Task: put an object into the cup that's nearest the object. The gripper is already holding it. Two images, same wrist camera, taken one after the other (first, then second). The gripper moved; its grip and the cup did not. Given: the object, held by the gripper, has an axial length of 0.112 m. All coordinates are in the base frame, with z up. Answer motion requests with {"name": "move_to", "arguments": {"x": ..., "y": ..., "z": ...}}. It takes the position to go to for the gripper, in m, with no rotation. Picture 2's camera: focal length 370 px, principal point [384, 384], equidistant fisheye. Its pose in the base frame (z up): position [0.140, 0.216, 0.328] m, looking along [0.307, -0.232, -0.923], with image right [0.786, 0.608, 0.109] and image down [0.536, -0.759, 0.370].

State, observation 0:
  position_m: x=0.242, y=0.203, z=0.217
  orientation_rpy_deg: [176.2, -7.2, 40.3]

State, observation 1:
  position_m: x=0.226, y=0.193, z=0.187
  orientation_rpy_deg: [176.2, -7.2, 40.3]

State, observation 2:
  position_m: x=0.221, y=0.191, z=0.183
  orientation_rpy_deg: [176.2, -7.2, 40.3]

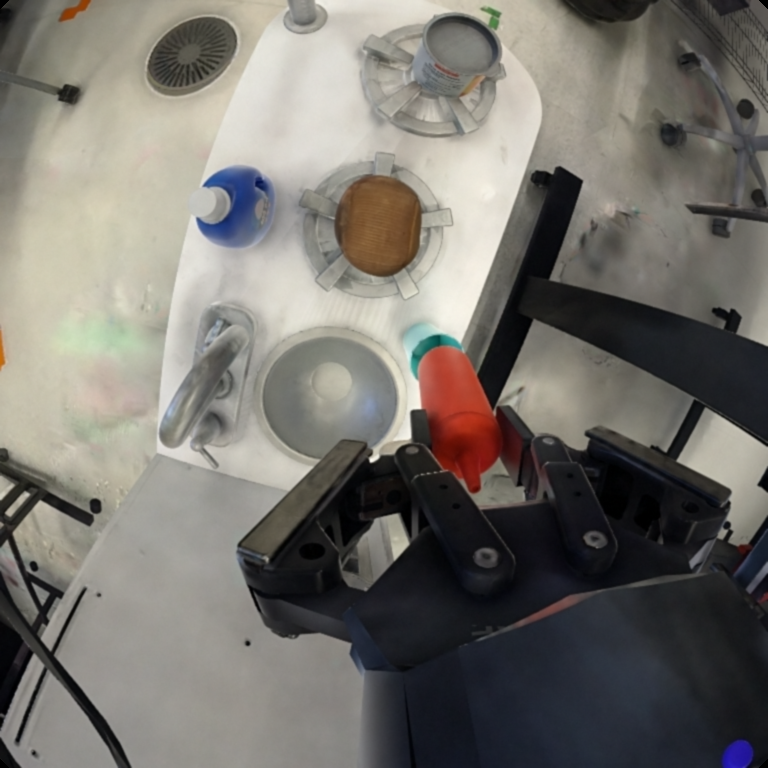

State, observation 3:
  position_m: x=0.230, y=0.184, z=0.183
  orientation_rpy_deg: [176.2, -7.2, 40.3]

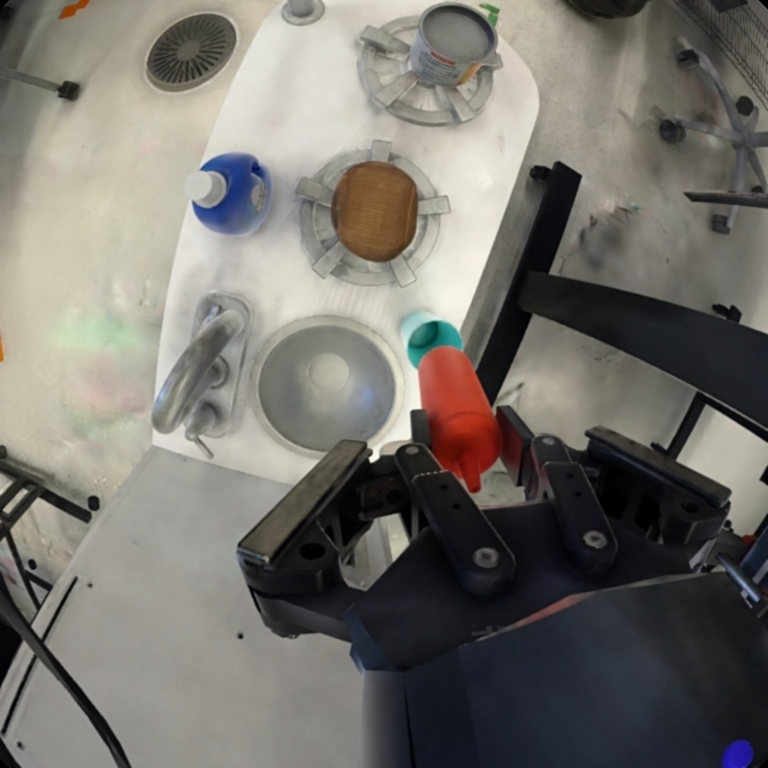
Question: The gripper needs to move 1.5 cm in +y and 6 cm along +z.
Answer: {"name": "move_to", "arguments": {"x": 0.230, "y": 0.199, "z": 0.243}}
